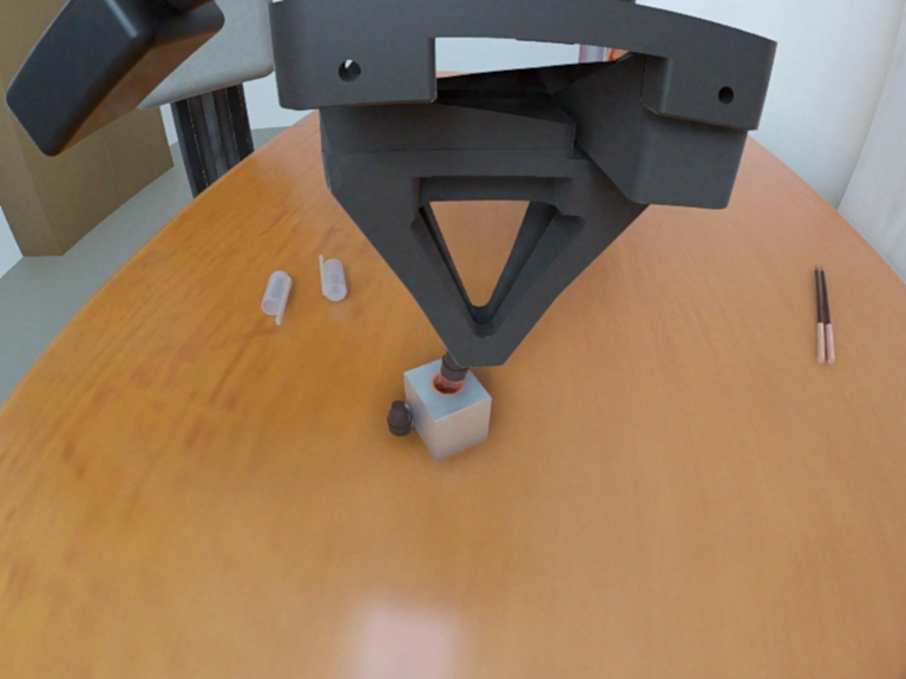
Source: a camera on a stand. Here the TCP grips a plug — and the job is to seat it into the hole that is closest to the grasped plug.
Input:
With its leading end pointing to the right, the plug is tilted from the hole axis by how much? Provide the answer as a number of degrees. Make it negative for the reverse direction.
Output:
-9.6

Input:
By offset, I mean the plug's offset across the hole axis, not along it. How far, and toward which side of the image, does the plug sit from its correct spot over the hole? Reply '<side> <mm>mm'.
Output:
right 1.6mm
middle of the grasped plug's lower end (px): (453, 373)
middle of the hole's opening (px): (448, 382)
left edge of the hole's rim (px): (433, 382)
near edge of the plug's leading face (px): (453, 384)
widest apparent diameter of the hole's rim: 30 px
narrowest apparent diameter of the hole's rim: 22 px
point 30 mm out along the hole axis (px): (448, 311)
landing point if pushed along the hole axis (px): (453, 382)
